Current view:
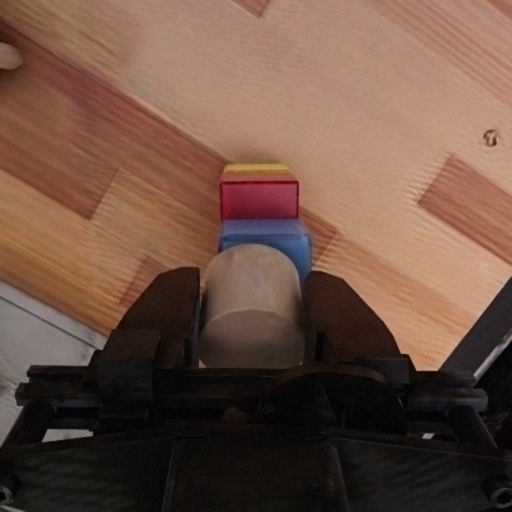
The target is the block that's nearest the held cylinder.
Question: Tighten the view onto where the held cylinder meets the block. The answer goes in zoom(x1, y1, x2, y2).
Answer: zoom(150, 140, 380, 370)
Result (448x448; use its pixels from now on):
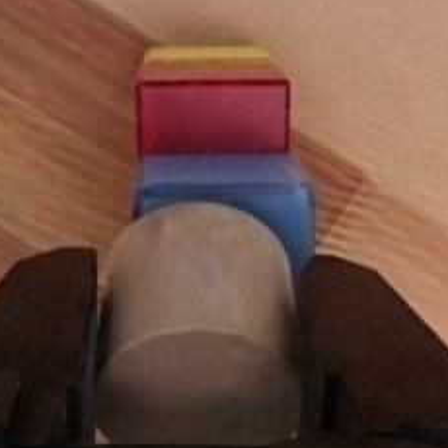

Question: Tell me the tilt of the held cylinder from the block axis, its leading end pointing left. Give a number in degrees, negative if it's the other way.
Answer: -4

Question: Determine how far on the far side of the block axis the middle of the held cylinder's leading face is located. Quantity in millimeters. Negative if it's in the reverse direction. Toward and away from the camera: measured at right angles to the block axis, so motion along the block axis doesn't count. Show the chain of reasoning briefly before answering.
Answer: Leading end at (197, 275), block at (224, 272)
Gap along the axis ≈ 6.1 mm
Pushed straight on, it lands at (196, 264)
Its miss has a component of 11.8 px toward the camera
Scale that way ≈ 5.77 px/mm
Offset = 11.8 / 5.77 = 2.0 mm
=> -2.0

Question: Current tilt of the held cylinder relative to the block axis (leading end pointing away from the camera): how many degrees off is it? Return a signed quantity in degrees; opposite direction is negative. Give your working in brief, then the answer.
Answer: If it were straight, the held cylinder would be seen about 18° from end-on
It's seen about 39° from end-on
Its tail end leans 39 - 18 = 21° away from the camera, so its leading end points toward the camera
=> -21

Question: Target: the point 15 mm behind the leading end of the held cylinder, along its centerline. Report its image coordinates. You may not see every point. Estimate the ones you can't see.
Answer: (197, 339)

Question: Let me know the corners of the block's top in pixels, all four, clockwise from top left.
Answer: (130, 188), (317, 185), (313, 353), (135, 356)

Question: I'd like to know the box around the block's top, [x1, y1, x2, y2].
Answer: [130, 185, 317, 356]

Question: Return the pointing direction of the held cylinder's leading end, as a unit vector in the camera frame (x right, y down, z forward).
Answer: [-0.01, -0.59, 0.81]

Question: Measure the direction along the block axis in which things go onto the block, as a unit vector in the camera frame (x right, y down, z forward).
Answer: [-0.03, -0.26, 0.97]

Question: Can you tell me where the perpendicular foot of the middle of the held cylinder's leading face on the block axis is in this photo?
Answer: (226, 284)

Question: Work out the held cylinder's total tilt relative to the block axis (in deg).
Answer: 21
